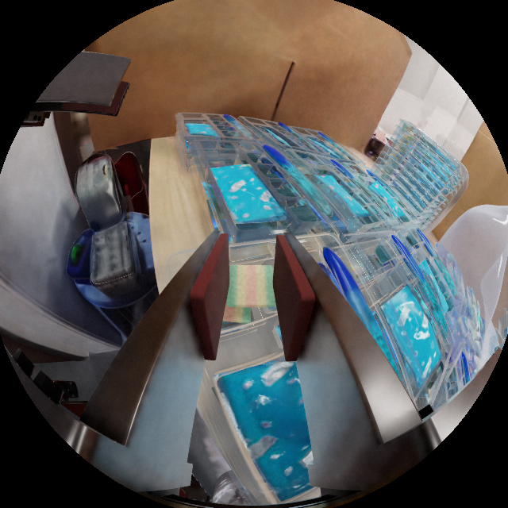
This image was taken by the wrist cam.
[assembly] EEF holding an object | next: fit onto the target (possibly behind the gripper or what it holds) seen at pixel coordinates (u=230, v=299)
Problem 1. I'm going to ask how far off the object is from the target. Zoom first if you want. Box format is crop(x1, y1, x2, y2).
crop(170, 240, 310, 380)
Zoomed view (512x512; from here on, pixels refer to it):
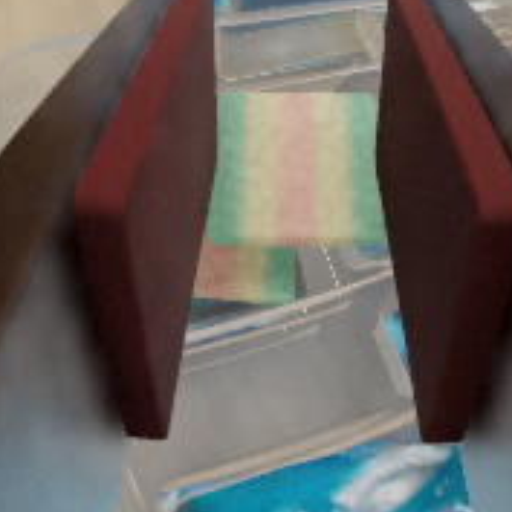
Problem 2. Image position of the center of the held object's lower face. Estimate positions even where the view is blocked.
[296, 171]
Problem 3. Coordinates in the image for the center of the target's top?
[222, 217]
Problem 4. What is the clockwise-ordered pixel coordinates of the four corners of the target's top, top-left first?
[154, 136], [300, 156], [296, 302], [134, 284]
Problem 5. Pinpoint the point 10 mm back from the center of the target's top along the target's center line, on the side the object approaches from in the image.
[232, 187]
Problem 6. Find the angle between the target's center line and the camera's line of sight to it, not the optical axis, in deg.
23°
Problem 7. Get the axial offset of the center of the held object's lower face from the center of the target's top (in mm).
11 mm
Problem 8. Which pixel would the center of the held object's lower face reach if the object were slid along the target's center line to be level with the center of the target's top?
[278, 204]
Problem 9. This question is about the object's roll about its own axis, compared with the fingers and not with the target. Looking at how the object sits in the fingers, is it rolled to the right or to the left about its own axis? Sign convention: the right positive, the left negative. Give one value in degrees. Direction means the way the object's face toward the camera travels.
1
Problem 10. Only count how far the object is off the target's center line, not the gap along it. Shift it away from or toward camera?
Toward
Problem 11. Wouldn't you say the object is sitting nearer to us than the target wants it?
No
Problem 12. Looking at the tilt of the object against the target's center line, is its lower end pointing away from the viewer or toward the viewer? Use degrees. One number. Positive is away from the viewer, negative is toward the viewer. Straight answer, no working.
-3
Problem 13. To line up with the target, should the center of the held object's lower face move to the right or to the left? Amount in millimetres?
Left, 6 mm
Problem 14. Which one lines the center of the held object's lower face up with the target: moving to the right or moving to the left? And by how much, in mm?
Left, 6 mm
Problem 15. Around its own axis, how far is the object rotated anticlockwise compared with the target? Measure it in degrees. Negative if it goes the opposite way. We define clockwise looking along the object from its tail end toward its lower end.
1
